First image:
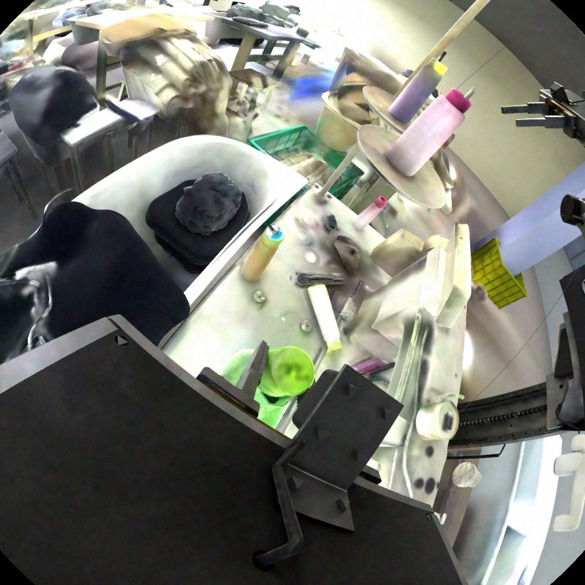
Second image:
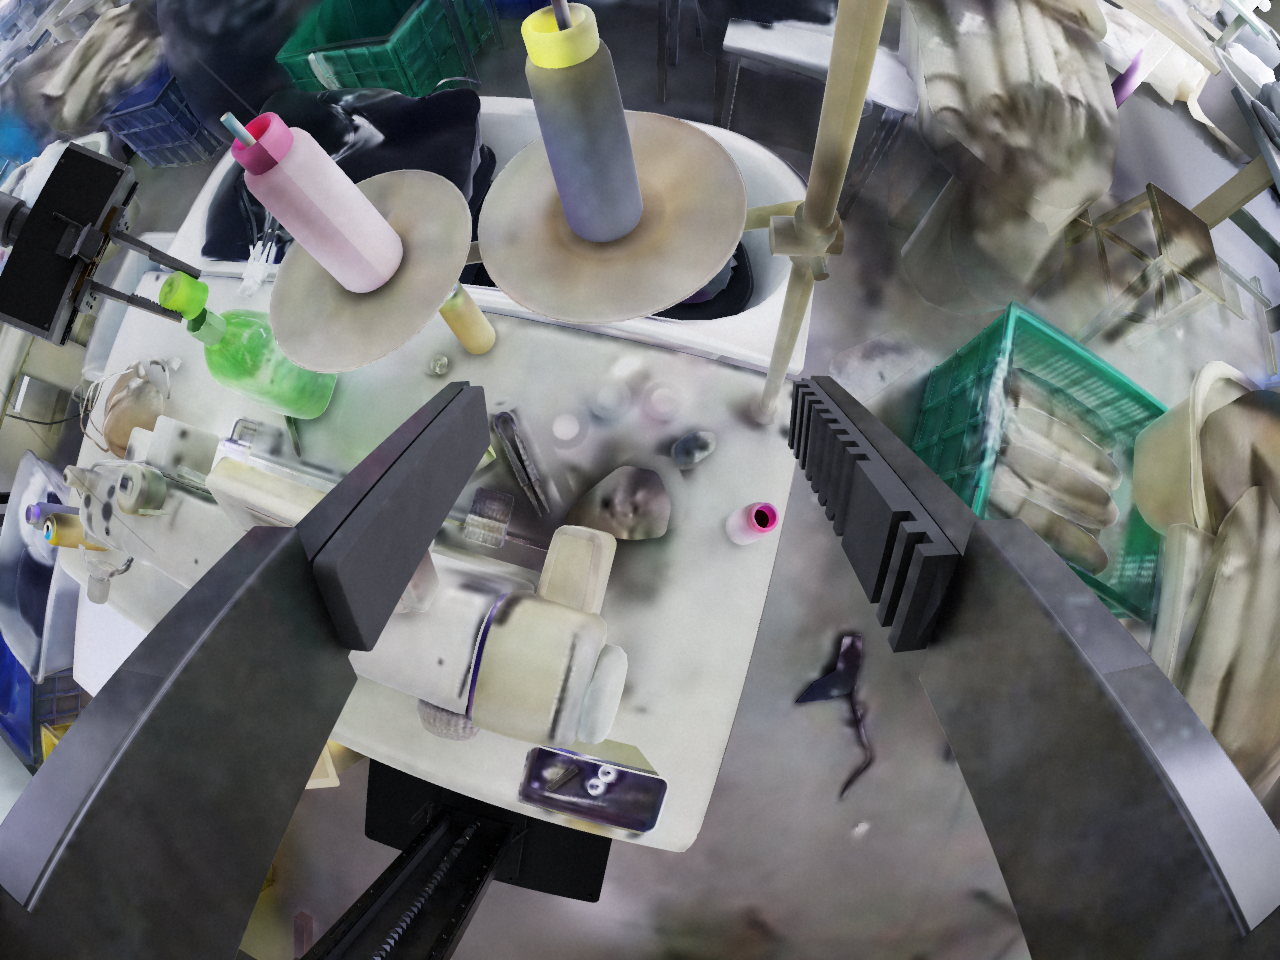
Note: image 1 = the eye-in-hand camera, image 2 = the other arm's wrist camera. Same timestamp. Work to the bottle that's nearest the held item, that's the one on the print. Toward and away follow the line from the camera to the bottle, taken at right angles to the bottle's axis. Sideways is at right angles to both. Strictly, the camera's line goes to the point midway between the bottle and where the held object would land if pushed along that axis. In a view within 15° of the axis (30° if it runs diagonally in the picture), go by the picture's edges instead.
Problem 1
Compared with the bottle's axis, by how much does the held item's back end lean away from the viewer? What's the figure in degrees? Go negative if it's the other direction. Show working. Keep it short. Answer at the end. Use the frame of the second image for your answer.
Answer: If it were straight, the held item would be seen about 54° from end-on
It's seen about 55° from end-on
Its back end leans 55 - 54 = 1° away from the viewer, so its leading end points toward the viewer
=> 1
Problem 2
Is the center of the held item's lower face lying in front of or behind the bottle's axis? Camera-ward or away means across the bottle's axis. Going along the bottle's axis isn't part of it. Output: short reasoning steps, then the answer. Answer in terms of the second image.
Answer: The second image: leading end at (195, 301), bottle at (196, 319)
The first image: leading end at (275, 372), bottle at (278, 388)
Let g be the gap along the axis, d the offset away from the second image's camera, and s the offset downward in the second image
s ≈ -13.3 mm
In the second image it looks 10.4 mm out along the axis: 0.8 g + 0.6 d + 0.01 s = 10.4
In the first image it looks 1.0 mm out along the axis: 0.38 g - 0.8 d + 0.47 s = 1.0
Solving: g = 14.7 mm, d = -2.1 mm
=> in front
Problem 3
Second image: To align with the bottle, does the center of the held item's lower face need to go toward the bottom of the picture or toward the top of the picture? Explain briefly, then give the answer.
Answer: Leading end at (195, 301), bottle at (196, 319)
Gap along the axis ≈ 14.7 mm
Pushed straight on, it lands at (205, 307)
Its miss has a component of 14.6 px toward the top of the picture
Scale that way ≈ 1.1 px/mm
Offset = 14.6 / 1.1 = 13.3 mm
=> down
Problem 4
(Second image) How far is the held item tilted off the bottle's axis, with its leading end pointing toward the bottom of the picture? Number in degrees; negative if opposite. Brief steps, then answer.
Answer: Leading end at (195, 301)
30 mm back along its center line: (173, 287)
If it were straight, that would be at (174, 287)
The difference has a component of 0.4 px toward the bottom of the picture
At about 1.17 px/mm, that's 0.4 / 1.17 = 0.3 mm
Its back end leans asin(0.3 / 30) = 1° that way, so its leading end points toward the top of the picture
=> -1
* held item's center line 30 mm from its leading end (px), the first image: (290, 367)
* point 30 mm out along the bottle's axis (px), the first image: (293, 384)
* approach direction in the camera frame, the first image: [-0.41, 0.41, 0.81]
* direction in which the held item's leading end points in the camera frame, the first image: [-0.40, 0.39, 0.83]
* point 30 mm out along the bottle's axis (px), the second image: (176, 306)
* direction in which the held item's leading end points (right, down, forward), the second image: [0.04, 0.16, 0.99]
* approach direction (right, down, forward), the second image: [0.02, 0.16, 0.99]
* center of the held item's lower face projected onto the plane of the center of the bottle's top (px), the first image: (268, 375)
